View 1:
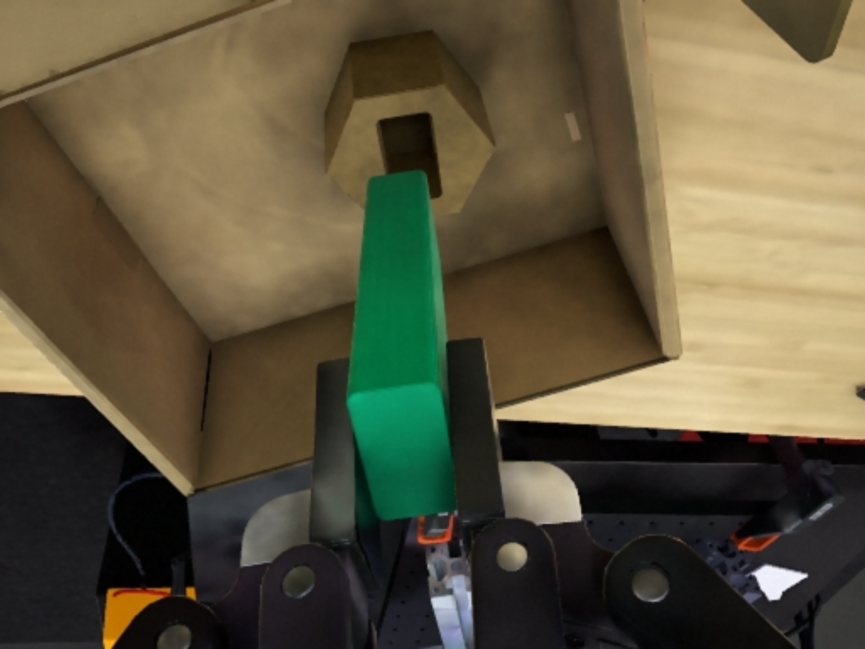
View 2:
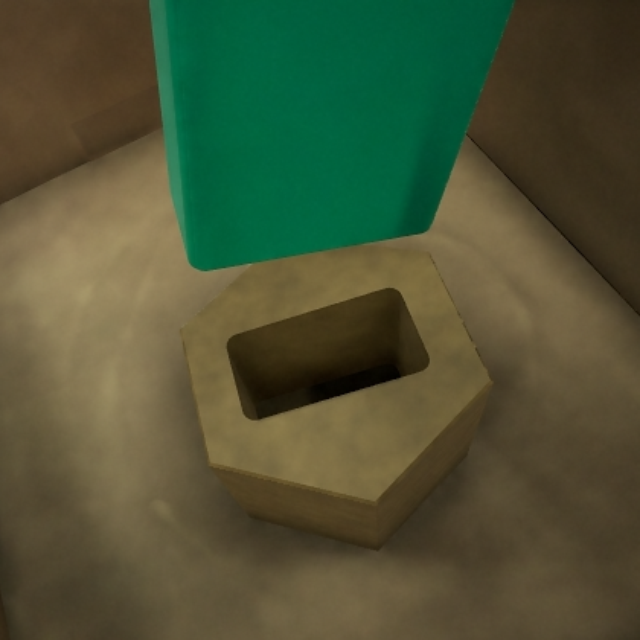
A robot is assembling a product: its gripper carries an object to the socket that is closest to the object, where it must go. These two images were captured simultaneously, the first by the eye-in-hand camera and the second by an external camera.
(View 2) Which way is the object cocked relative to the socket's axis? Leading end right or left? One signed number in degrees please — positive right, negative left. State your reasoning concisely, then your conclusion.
Leading end at [298, 207]
20 mm back along its center line: [317, 42]
If it were straight, that would be at [271, 58]
The difference has a component of 48.8 px right
At about 11.21 px/mm, that's 48.8 / 11.21 = 4.4 mm
Its tail end leans asin(4.4 / 20) = 13° that way, so its leading end points left
=> -13

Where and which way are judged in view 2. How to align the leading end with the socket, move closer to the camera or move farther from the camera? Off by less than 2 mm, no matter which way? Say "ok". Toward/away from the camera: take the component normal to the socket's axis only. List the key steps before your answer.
View 2: leading end at [298, 207], socket at [323, 352]
View 1: leading end at [405, 223], socket at [410, 160]
Let g be the gap along the axis, d the offset away from view 2's camera, and s the offset to the right in view 2
s ≈ 0.1 mm
In view 2 it looks 17.4 mm out along the axis: 0.48 g + 0.88 d = 17.4
In view 1 it looks 15.9 mm out along the axis: 0.55 g - 0.1 d - 0.83 s = 15.9
Solving: g = 29.7 mm, d = 3.6 mm
=> closer

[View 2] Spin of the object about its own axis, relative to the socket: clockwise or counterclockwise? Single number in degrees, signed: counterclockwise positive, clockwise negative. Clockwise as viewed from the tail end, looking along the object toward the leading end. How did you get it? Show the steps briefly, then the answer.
Across its leading end, its midline runs from [178, 226] to [411, 188]
Matched to the socket, that would run from [178, 225] to [412, 189]
So it's rolled about 1° counterclockwise
=> 1

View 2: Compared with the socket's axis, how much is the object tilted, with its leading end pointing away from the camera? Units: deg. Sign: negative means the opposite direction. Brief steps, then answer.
If it were straight, the object would be seen about 42° from end-on
It's seen about 47° from end-on
Its tail end leans 47 - 42 = 5° farther from the camera, so its leading end points closer to the camera
=> -5
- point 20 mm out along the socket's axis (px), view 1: [416, 201]
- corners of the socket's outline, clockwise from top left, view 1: [374, 120], [431, 111], [443, 197], [391, 205]
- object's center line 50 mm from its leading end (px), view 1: [405, 326]
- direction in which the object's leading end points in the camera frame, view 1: [-0.03, -0.54, 0.84]
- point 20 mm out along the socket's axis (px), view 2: [310, 279]
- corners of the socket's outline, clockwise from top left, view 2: [223, 338], [397, 284], [434, 367], [245, 423]
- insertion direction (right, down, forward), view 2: [0.21, 0.45, 0.87]
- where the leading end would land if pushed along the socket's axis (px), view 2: [320, 331]
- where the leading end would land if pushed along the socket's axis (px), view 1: [397, 160]
